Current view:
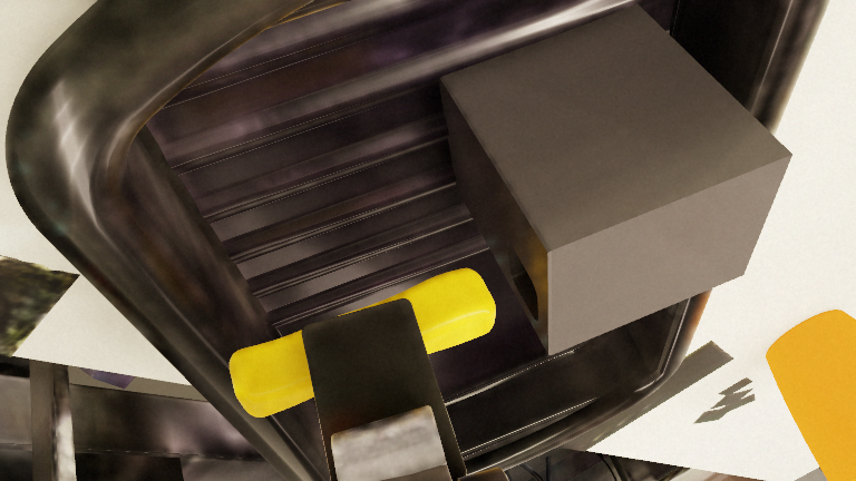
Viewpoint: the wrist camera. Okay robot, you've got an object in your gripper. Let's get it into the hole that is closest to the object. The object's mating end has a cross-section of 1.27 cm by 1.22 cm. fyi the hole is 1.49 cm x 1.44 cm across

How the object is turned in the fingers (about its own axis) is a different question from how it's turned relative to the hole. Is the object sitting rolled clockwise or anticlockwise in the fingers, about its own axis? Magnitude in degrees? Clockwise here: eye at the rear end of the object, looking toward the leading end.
clockwise, 6.2°

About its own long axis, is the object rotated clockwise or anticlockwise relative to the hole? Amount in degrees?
clockwise, 6.0°

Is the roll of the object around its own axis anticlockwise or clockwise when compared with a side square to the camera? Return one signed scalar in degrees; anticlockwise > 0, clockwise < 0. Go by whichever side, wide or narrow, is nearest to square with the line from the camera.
25.0

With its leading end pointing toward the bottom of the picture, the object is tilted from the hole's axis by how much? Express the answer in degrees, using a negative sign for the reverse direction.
1.2

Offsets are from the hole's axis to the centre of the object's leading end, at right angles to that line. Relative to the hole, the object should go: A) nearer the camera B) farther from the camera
B

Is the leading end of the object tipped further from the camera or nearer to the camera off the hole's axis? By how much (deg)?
further, 3.7°

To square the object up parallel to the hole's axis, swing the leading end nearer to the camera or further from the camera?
nearer

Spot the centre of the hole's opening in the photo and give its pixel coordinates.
(522, 282)

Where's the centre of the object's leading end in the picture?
(488, 296)

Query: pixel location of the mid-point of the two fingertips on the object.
(363, 338)

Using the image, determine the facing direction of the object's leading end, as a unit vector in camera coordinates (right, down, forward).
[0.93, -0.33, 0.16]

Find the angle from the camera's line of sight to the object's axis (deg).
77.4°

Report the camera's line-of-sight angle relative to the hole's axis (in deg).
78.1°

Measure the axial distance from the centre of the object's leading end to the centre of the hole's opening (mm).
8.3 mm

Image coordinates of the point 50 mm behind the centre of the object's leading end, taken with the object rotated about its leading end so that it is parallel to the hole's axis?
(257, 389)

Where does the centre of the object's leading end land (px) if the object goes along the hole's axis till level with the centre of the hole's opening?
(525, 281)
